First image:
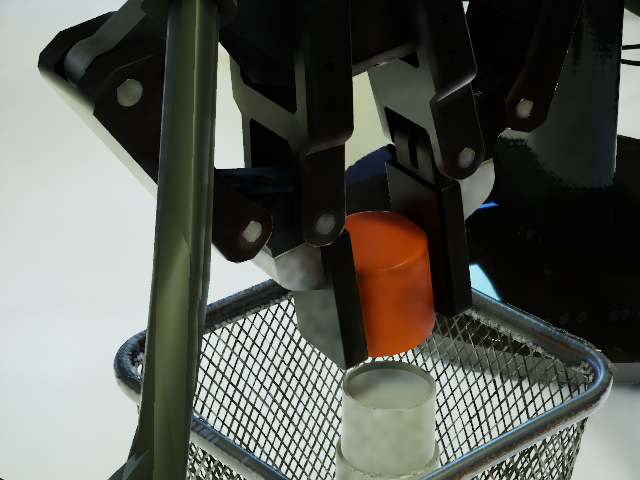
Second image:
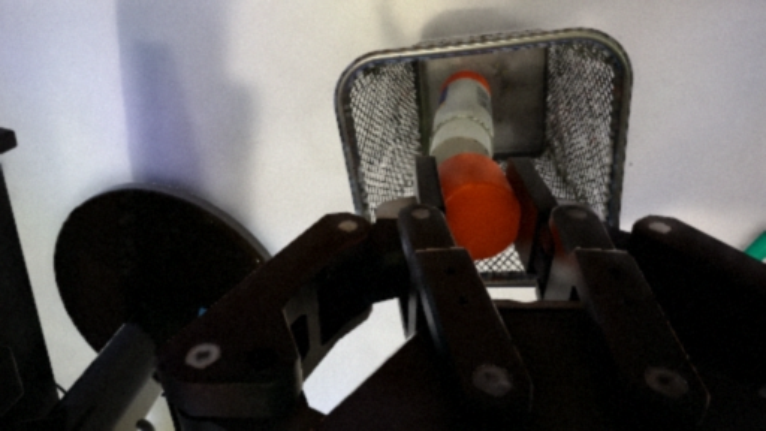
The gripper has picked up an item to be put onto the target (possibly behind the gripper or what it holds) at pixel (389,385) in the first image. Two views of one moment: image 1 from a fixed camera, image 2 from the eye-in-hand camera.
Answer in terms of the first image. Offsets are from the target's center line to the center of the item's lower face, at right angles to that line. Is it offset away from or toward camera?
Toward
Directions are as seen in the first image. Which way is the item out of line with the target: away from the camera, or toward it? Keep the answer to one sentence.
It is out of line toward the camera.
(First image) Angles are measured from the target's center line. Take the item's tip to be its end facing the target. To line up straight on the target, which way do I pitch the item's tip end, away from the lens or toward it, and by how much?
Toward the lens, 7°
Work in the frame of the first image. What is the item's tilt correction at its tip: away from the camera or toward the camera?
The tip needs 7° toward the camera.
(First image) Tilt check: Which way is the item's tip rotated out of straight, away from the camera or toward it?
The tip is rotated 7° away from the camera.
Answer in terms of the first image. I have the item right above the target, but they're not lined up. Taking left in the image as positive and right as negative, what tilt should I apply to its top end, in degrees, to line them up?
-6°
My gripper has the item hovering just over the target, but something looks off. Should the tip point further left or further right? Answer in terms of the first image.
Further left.
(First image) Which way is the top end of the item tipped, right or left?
It's tipped left.
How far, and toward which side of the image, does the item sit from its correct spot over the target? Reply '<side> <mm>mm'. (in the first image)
left 3mm
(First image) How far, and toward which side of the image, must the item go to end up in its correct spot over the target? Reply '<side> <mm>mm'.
right 3mm
